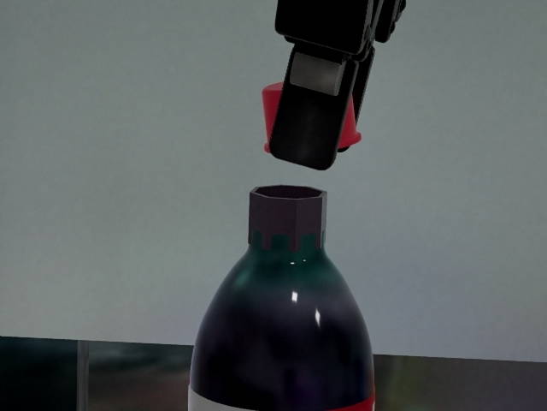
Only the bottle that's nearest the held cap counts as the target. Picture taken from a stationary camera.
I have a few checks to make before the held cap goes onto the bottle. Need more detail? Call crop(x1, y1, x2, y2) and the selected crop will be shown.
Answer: crop(210, 80, 410, 280)
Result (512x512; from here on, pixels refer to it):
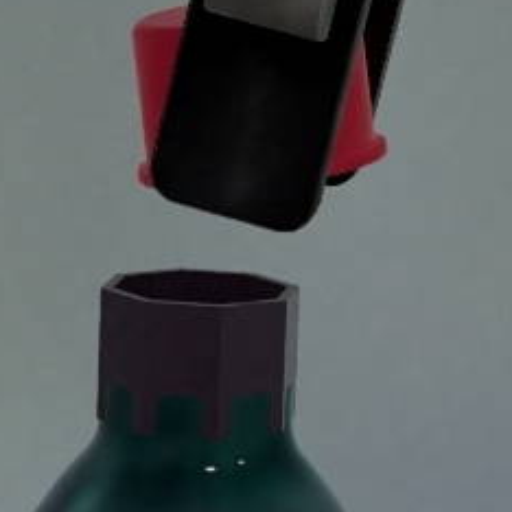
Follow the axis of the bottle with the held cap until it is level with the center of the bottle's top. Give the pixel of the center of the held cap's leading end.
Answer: (258,270)
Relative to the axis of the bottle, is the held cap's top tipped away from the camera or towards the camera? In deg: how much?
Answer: 1° away
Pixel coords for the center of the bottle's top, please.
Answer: (201,285)
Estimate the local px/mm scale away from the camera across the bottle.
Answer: 1.5
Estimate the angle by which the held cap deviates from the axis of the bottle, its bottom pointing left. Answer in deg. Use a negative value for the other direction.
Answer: -9
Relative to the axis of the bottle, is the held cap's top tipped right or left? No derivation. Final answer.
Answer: Left
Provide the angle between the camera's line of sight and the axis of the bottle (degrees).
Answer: 78
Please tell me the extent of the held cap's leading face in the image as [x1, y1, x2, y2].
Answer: [138, 142, 388, 192]
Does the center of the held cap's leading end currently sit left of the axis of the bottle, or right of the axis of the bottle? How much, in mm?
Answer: 7.4 mm right
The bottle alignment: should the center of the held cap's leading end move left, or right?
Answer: Left
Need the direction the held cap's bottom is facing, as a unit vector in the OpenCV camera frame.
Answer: [0.12, 0.98, 0.19]
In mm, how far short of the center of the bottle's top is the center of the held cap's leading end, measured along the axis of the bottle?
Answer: 13.7 mm
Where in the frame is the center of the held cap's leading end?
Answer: (263,167)
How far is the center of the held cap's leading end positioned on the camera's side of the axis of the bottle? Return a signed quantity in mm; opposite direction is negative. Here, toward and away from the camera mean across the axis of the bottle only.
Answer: -11.7
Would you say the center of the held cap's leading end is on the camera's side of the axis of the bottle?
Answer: No
